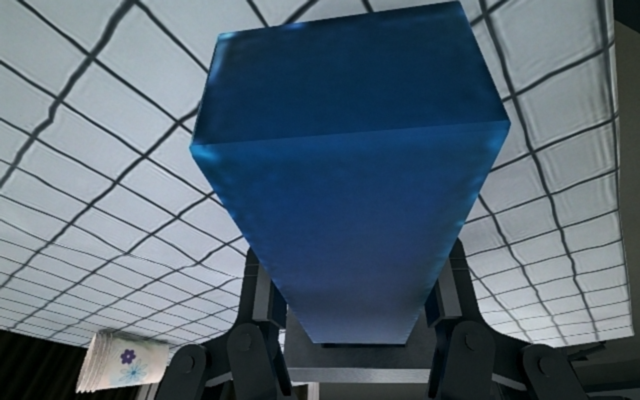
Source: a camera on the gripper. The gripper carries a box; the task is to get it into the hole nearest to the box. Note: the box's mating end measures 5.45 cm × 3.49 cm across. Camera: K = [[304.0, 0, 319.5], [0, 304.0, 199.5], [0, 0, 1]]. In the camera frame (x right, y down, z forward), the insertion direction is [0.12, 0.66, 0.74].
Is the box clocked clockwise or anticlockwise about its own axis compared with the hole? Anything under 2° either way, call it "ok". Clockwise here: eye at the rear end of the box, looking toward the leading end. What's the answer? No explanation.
ok
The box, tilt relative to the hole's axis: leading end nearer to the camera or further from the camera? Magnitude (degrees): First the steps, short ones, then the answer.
If it were straight, the box would be seen about 21° from end-on
It's seen about 15° from end-on
Its rear end leans 21 - 15 = 6° nearer to the camera, so its leading end points further from the camera
Answer: Further, 6°
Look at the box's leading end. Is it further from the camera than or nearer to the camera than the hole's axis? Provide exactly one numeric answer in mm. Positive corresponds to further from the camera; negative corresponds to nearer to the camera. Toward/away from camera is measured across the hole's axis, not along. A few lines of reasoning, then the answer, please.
Leading end at x=356, y=312, hole at x=361, y=319
Gap along the axis ≈ 19.0 mm
Pushed straight in, it lands at x=357, y=324
Its miss has a component of 4.9 px nearer to the camera
Scale that way ≈ 1.53 px/mm
Offset = 4.9 / 1.53 = 3.2 mm
Answer: -3.2
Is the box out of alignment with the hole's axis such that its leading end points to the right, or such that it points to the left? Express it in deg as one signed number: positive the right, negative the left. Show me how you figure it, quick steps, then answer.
Leading end at x=356, y=312
50 mm back along its center line: x=353, y=283
If it were straight, that would be at x=352, y=273
The difference has a component of 0.2 px to the right
At about 2.07 px/mm, that's 0.2 / 2.07 = 0.1 mm
Its rear end leans asin(0.1 / 50) = 0° that way
Answer: 0
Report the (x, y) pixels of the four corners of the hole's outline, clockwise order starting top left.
x=320, y=294, x=399, y=292, x=408, y=347, x=319, y=348
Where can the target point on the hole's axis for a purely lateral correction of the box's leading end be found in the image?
x=360, y=307
